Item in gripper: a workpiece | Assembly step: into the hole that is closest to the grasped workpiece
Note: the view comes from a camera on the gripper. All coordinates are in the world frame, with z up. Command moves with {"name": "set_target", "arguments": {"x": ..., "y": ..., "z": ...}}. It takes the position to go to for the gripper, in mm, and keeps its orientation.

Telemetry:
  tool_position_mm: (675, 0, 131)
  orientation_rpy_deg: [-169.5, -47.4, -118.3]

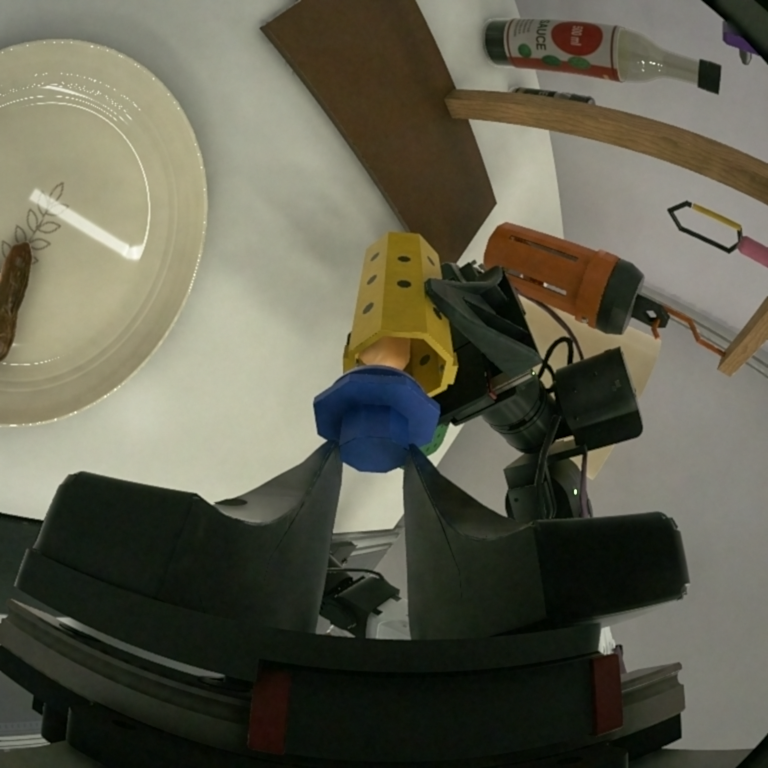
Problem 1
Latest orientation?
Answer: [-169.5, -47.4, -118.3]
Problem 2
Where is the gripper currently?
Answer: (675, 0, 131)
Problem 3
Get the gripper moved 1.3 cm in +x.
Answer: {"name": "set_target", "arguments": {"x": 688, "y": 0, "z": 131}}
